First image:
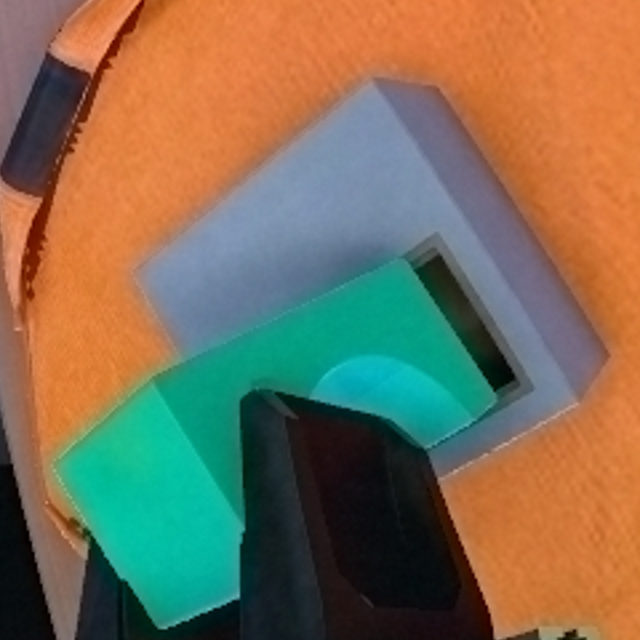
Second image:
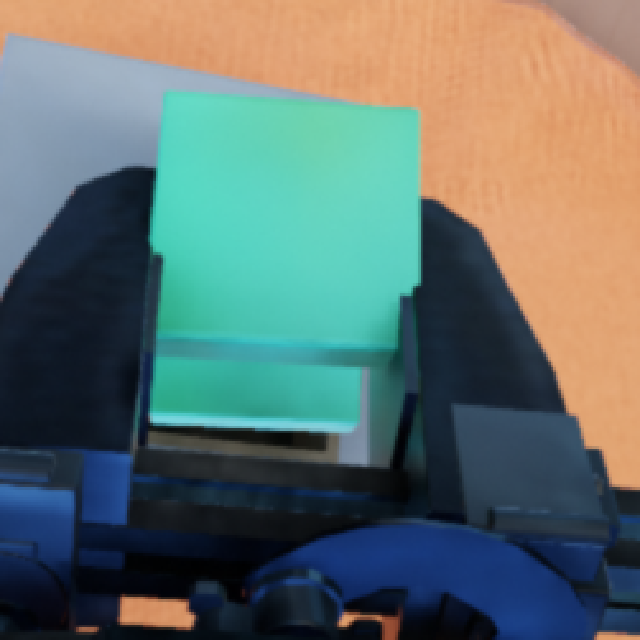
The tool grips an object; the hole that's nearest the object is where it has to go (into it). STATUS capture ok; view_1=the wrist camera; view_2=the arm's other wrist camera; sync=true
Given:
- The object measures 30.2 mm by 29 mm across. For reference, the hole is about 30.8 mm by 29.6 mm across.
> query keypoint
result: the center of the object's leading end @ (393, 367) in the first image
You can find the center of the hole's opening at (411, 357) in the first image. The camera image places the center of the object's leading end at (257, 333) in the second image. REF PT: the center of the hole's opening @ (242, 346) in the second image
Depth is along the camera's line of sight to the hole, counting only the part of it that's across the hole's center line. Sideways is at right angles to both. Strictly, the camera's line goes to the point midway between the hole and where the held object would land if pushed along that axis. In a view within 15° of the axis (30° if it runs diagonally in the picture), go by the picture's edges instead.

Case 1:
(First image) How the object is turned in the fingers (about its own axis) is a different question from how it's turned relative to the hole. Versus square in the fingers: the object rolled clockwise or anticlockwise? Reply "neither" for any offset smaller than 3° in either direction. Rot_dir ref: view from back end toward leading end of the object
neither
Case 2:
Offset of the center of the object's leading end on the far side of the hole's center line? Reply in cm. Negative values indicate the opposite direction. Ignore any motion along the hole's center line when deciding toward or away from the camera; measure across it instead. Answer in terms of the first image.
0.0
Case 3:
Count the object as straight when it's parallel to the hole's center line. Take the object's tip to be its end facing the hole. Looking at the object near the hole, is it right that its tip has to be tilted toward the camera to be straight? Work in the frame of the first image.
No
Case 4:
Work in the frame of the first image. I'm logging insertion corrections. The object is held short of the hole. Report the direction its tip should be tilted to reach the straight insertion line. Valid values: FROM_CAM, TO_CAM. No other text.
FROM_CAM
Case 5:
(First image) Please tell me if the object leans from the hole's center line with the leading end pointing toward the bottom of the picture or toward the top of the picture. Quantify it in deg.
1.3° up
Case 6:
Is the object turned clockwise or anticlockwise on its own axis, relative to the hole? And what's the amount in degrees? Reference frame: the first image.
2.0° anticlockwise
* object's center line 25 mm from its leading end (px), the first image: (310, 421)
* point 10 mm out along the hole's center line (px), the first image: (392, 369)
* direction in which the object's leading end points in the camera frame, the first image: [0.65, -0.23, 0.72]
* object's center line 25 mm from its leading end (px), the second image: (267, 292)
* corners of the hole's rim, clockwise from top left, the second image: (160, 243), (337, 271), (326, 452), (136, 429)
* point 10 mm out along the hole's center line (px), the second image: (259, 332)
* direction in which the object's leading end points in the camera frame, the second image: [-0.11, 0.43, 0.89]
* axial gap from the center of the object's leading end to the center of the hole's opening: 0.9 cm
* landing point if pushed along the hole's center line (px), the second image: (241, 344)
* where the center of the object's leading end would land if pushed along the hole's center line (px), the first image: (410, 356)
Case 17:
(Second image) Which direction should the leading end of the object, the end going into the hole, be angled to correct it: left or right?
left
